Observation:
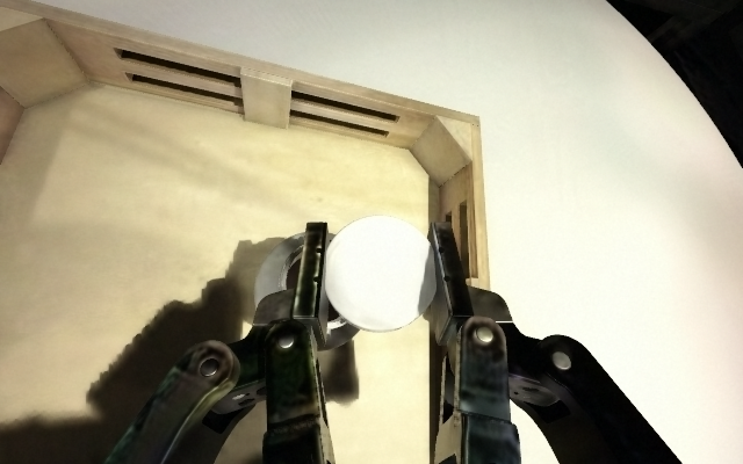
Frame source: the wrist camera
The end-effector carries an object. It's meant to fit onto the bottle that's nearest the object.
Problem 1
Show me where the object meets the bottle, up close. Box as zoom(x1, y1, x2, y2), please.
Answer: zoom(220, 140, 480, 400)
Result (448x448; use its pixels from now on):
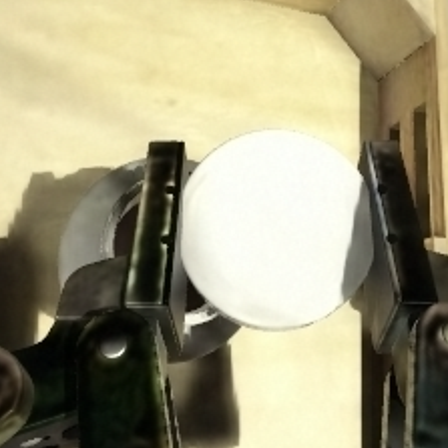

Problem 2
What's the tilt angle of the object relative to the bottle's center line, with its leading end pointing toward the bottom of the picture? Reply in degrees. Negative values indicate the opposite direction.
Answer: 2

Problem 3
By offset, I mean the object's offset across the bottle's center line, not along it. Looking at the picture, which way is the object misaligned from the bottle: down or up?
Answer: Up

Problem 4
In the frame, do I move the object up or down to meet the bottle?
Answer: down

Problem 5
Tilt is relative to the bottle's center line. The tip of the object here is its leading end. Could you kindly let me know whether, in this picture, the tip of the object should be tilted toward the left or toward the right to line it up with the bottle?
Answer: The tip should be tilted toward the left.

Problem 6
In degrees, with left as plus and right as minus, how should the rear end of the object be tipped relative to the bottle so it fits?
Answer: -16°
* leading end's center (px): x=274, y=233
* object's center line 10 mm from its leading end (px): x=276, y=223
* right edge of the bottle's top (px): x=258, y=246
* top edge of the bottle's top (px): x=187, y=169
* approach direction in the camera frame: [-0.29, 0.27, 0.92]
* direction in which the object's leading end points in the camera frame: [-0.02, 0.32, 0.95]

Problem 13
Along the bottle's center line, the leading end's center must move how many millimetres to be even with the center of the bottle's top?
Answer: Can't tell exactly when looking along the axis: roughly 11 to 25 mm. A look from the side would settle it.
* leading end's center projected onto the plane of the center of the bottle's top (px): x=255, y=242
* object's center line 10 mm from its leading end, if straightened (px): x=290, y=226
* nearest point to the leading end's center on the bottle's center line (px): x=196, y=234
